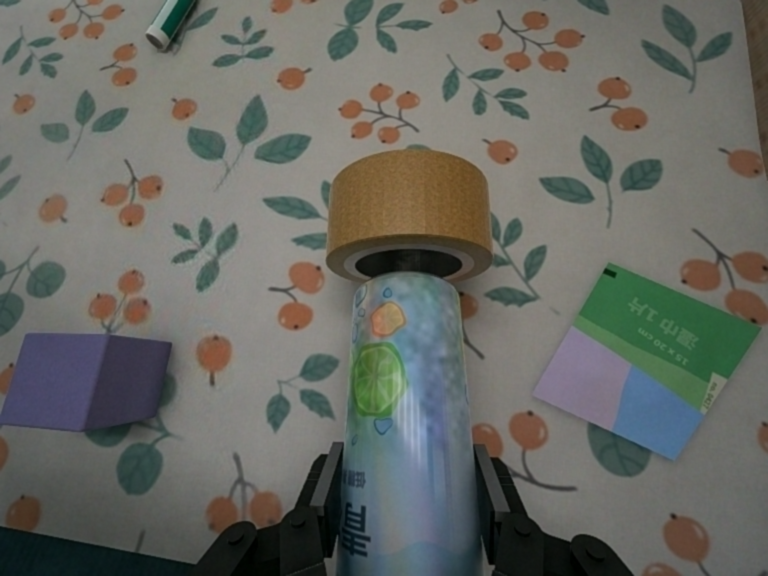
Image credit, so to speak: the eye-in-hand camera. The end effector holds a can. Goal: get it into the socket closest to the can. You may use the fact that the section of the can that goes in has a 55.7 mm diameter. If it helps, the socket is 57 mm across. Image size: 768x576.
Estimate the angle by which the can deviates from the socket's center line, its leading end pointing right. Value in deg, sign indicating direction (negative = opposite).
0
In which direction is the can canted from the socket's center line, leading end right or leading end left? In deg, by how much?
0°
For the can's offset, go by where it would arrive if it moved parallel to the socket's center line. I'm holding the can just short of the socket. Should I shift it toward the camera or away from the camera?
I should shift it toward the camera.
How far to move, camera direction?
4.5 mm toward the camera.
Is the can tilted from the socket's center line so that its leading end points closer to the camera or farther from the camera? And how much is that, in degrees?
Farther, 12°
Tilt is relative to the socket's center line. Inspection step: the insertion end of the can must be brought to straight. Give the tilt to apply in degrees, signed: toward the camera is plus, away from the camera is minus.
12°
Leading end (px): (405, 291)
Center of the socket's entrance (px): (408, 268)
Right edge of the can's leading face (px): (453, 291)
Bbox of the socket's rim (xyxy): [355, 248, 462, 281]
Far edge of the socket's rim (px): (407, 281)
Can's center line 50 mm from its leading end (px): (406, 387)
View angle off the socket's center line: 72°
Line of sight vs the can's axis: 65°
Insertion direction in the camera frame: [0.01, -0.97, 0.24]
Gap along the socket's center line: 12.1 mm
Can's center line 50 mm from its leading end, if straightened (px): (406, 388)
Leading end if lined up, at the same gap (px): (408, 289)
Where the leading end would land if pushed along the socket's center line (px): (405, 270)
